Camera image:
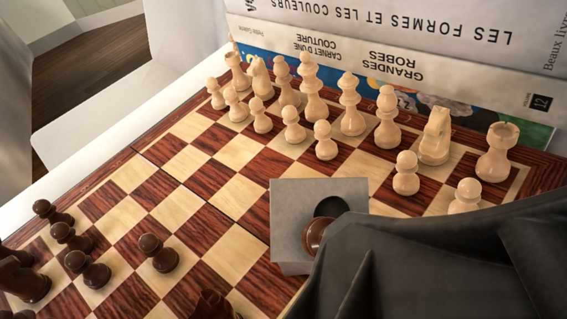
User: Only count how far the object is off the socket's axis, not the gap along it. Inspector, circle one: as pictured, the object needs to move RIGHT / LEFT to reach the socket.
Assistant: Right

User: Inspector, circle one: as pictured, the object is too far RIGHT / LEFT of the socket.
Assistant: Left

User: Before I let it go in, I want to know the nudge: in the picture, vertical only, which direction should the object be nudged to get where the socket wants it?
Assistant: Up
